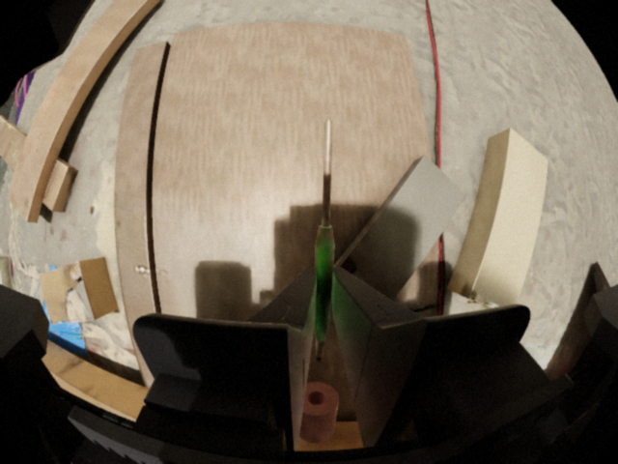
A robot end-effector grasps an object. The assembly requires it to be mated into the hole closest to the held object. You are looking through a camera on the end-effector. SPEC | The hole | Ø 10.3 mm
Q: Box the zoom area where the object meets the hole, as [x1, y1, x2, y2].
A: [260, 310, 380, 430]
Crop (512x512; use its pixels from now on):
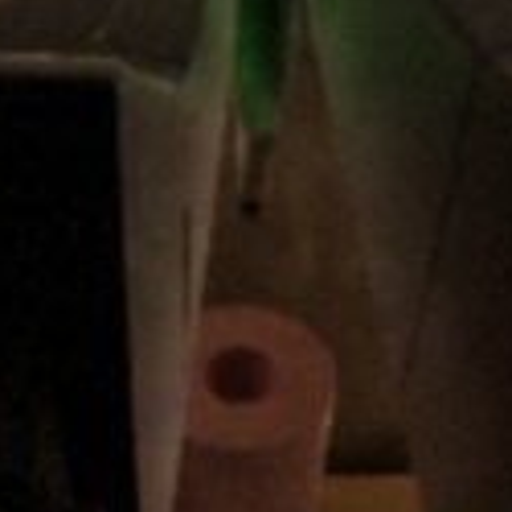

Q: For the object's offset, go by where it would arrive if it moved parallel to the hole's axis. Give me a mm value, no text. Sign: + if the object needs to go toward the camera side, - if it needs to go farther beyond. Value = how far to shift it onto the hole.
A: 2
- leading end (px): [252, 212]
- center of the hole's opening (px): [240, 375]
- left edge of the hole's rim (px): [203, 373]
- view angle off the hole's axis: 35 deg
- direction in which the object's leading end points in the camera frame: [-0.02, 0.96, 0.27]
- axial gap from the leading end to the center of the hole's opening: 32 mm
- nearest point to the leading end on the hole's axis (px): [247, 225]
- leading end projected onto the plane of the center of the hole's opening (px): [244, 362]
